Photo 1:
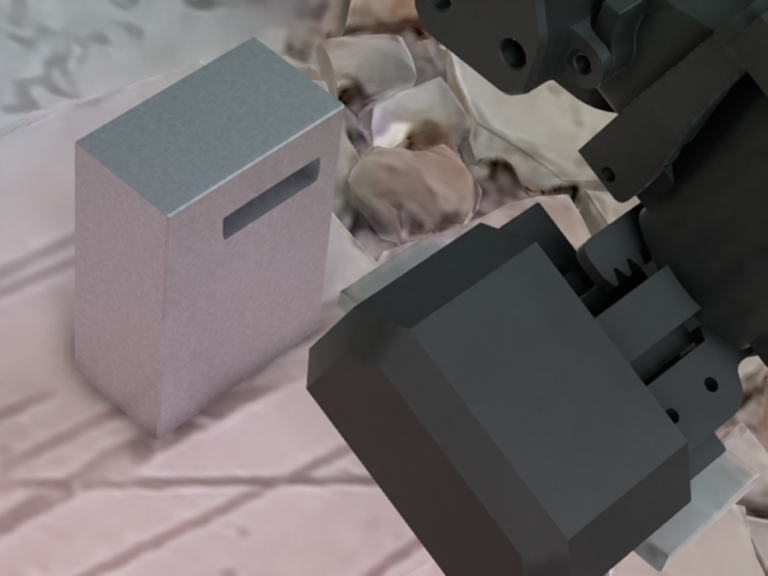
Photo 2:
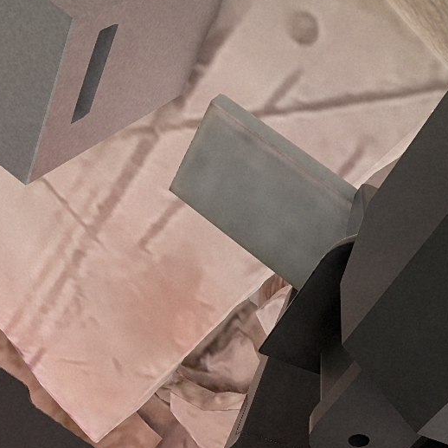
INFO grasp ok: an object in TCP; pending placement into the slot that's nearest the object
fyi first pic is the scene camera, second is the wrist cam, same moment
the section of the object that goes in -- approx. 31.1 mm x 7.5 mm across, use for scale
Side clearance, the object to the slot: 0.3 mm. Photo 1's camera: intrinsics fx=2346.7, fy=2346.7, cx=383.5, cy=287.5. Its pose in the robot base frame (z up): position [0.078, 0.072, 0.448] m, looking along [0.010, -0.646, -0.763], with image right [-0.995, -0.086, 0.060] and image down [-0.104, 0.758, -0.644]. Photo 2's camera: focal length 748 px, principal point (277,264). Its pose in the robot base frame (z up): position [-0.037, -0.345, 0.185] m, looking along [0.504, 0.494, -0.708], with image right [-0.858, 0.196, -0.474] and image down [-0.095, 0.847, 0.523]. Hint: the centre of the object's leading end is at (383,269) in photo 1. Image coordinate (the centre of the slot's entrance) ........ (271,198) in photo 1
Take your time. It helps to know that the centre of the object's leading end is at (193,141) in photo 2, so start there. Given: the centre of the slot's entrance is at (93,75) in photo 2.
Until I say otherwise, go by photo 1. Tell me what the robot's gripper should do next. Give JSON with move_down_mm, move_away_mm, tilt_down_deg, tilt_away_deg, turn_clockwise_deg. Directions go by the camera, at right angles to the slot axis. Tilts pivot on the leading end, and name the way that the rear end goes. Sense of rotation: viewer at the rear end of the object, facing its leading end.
{"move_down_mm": 2.9, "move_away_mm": -1.6, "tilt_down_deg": 0, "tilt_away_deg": -1, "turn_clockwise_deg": -3}
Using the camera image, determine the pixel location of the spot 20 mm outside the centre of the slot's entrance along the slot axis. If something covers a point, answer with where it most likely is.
(331,245)
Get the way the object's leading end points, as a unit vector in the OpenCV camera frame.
[-0.72, -0.56, 0.40]
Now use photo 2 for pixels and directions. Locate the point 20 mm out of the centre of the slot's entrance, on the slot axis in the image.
(151,119)
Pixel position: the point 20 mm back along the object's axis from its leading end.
(254,186)
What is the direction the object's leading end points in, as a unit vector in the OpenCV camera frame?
[-0.80, -0.60, 0.08]
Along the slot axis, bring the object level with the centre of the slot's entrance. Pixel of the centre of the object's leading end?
(95,66)
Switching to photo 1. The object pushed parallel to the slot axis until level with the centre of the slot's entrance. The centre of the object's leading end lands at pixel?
(281,190)
